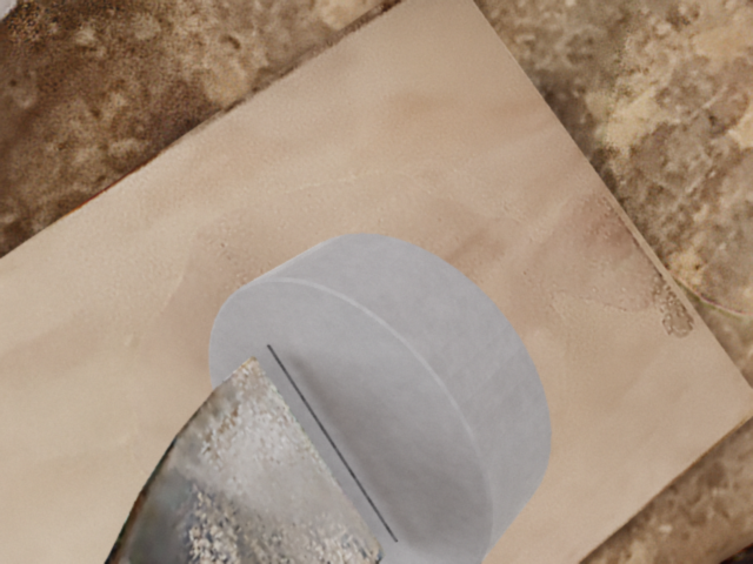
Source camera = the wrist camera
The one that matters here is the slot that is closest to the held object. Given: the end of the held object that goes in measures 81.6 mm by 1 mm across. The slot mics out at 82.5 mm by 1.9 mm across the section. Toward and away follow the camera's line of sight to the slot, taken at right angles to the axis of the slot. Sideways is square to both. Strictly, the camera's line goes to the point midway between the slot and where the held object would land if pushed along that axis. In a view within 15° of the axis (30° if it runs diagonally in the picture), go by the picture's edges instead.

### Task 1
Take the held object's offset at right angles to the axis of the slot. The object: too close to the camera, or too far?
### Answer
Too close
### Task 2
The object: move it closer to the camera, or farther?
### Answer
Farther
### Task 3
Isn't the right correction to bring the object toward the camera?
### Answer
No
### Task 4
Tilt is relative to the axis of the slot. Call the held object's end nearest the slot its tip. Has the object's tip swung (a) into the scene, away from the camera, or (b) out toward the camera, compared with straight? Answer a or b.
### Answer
a
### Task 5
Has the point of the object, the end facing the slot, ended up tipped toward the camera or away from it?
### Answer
Away from it
